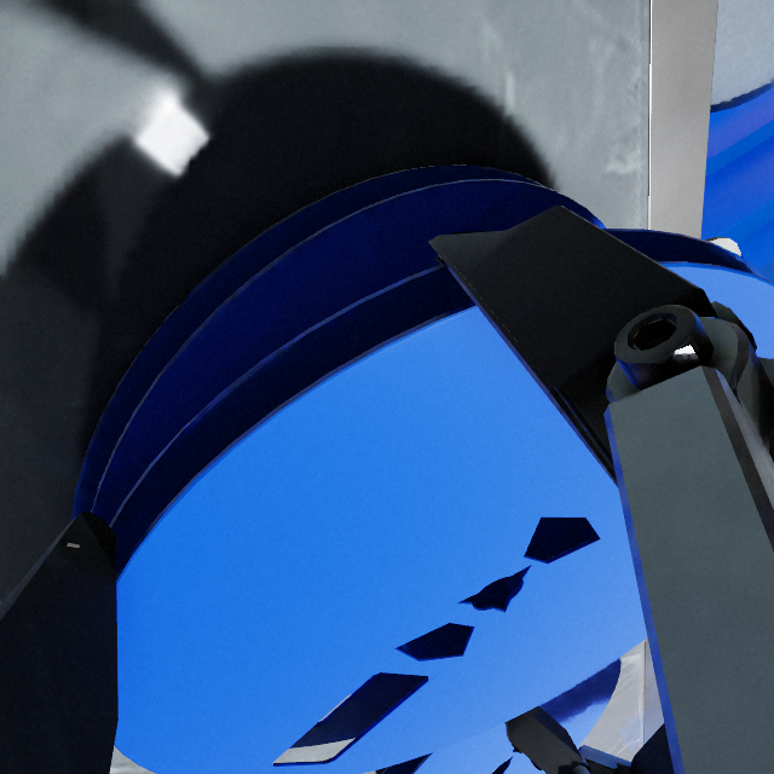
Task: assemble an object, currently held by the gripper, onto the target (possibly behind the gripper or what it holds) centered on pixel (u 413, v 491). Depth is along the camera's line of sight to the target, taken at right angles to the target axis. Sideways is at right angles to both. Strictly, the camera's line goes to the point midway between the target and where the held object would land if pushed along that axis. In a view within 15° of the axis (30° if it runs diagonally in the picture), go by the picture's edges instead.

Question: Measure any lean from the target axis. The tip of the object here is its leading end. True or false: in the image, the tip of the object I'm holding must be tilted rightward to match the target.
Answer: False
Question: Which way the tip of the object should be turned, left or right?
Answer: It should be turned to the left.
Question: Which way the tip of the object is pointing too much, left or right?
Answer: It points too much to the right.
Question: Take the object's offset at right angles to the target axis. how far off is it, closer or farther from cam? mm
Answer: closer, 8.4 mm
